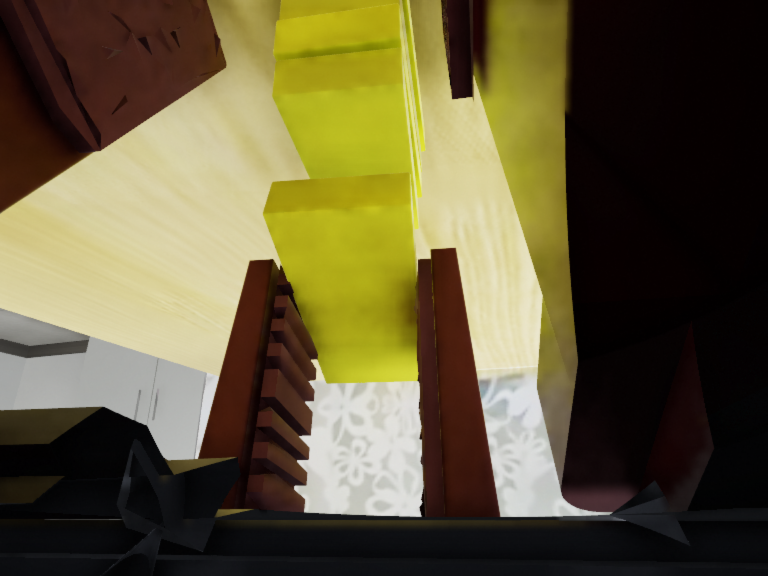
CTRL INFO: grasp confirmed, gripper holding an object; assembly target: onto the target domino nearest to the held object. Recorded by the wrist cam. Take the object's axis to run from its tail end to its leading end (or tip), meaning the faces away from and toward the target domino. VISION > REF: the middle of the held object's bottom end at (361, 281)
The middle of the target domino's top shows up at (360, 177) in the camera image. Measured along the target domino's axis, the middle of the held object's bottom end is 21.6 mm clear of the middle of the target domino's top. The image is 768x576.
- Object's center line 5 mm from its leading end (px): (359, 303)
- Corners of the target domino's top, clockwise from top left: (269, 96), (404, 82), (420, 229), (334, 235)
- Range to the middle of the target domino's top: 9.5 cm
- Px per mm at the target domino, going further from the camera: 3.0
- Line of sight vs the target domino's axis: 55.3°
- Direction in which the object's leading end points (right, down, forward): [0.03, -0.75, 0.66]
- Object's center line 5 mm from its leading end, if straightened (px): (361, 308)
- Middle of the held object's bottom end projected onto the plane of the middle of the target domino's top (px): (362, 179)
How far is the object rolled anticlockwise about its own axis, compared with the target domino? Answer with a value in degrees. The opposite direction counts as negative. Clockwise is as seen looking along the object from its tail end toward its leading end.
-1.0
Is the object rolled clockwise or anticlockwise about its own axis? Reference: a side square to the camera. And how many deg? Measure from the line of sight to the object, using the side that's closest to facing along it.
Anticlockwise, 10.8°
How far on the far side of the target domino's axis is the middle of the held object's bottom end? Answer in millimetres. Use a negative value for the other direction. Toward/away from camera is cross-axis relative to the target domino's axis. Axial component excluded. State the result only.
1
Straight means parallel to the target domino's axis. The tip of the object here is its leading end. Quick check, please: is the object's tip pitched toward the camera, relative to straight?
No
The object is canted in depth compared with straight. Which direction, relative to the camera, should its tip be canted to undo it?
Toward the camera
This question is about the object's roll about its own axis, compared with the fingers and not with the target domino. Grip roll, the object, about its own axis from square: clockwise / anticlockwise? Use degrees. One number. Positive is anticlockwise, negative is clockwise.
-0.6
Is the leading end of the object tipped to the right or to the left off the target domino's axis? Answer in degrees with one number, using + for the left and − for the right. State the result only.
-3.0
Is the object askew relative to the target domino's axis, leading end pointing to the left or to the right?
Right
